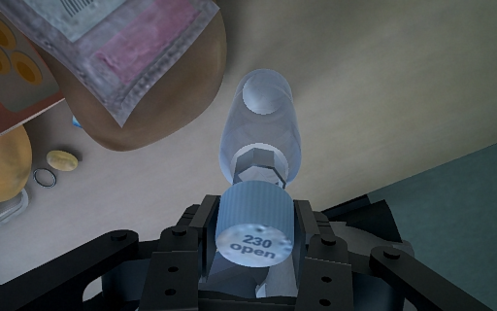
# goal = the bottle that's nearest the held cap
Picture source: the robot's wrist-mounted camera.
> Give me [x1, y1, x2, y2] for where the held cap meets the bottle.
[190, 150, 320, 280]
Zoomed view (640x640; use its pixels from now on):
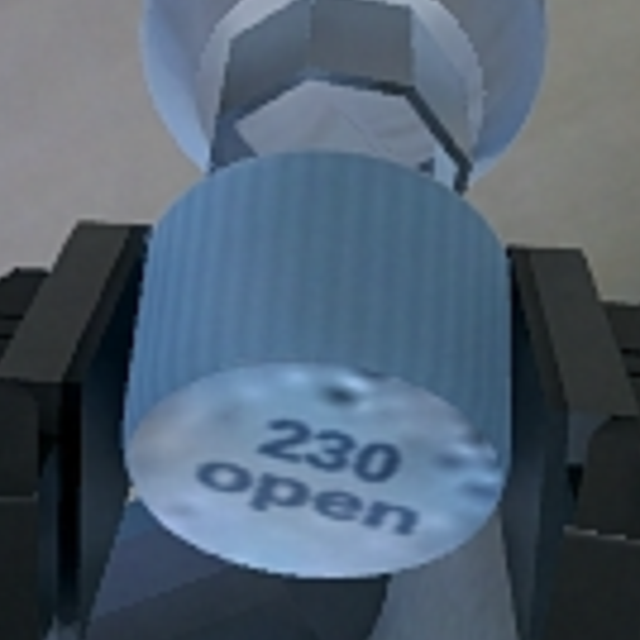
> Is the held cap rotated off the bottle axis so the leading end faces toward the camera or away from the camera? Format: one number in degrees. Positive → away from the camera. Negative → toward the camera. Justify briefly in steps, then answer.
If it were straight, the held cap would be seen about 35° from end-on
It's seen about 50° from end-on
Its rear end leans 50 - 35 = 15° away from the camera, so its leading end points toward the camera
Answer: -15
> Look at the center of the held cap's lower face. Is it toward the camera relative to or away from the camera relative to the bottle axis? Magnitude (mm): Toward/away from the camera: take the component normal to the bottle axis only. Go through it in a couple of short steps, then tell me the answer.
Leading end at [327, 272], bottle at [334, 187]
Gap along the axis ≈ 18.1 mm
Pushed straight on, it lands at [333, 171]
Its miss has a component of 16.4 px toward the camera
Scale that way ≈ 8.31 px/mm
Offset = 16.4 / 8.31 = 2.0 mm
Answer: toward, 2.0 mm
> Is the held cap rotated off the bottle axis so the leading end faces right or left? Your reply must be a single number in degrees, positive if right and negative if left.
0
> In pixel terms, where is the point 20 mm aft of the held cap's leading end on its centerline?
[314, 455]
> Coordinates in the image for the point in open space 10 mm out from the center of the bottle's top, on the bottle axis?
[331, 241]
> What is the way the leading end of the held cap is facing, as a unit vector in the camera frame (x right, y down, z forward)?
[0.07, -0.66, 0.75]
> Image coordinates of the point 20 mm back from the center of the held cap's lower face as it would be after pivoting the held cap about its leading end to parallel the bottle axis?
[319, 411]
